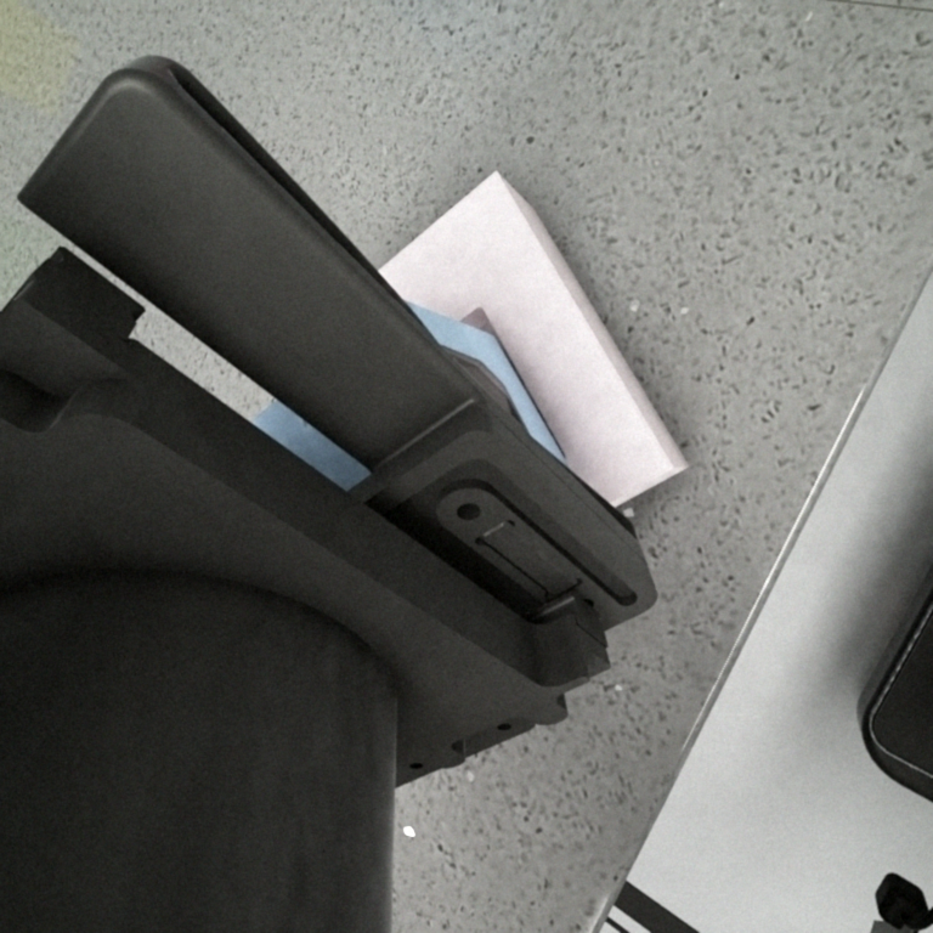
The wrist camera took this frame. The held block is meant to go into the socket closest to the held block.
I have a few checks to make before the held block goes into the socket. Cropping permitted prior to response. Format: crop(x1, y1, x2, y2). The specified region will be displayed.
crop(230, 230, 730, 730)
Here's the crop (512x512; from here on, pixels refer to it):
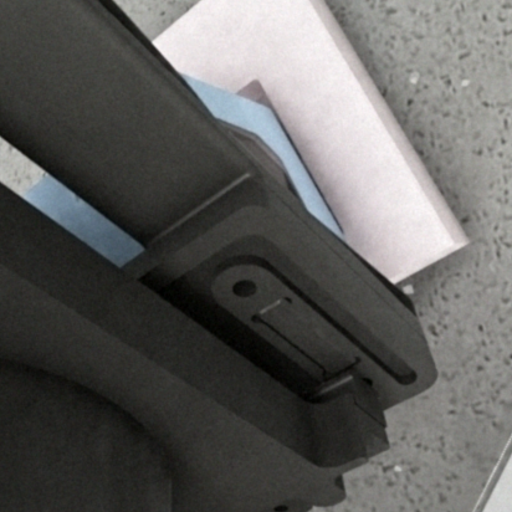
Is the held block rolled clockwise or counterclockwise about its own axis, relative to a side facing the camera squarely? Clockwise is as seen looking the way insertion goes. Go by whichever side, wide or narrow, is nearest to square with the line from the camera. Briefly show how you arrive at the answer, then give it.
Across its leading end, its midline runs from [202, 156] to [286, 311]
Square to the camera, that would run from [241, 141] to [244, 321]
So it's rolled about 30° counterclockwise
Answer: Counterclockwise
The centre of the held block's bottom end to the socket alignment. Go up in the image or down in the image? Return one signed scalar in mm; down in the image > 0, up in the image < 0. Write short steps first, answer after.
Leading end at [243, 232], socket at [229, 201]
Gap along the axis ≈ 3.1 mm
Pushed straight in, it lands at [247, 232]
Its miss has a component of 29.8 px down in the image
Scale that way ≈ 3.13 px/mm
Offset = 29.8 / 3.13 = 9.5 mm
Answer: -9.5
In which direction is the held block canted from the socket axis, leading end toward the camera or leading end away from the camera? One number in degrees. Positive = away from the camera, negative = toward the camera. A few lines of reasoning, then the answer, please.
Leading end at [243, 232]
10 mm back along its center line: [228, 232]
If it were straight, that would be at [228, 231]
The difference has a component of 0.0 px away from the camera
At about 2.97 px/mm, that's 0.0 / 2.97 = 0.0 mm
Its back end leans asin(0.0 / 10) = 0° that way
Answer: 0
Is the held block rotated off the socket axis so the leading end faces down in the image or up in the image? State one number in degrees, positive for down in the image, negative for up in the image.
-1
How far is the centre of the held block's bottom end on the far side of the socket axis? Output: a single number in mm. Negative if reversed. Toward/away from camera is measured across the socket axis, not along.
-7.1
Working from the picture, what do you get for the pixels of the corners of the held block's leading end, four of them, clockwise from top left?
[141, 202], [269, 106], [362, 266], [217, 351]
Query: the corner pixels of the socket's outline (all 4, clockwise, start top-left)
[129, 172], [257, 76], [345, 234], [202, 320]
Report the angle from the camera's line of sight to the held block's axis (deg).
26 deg
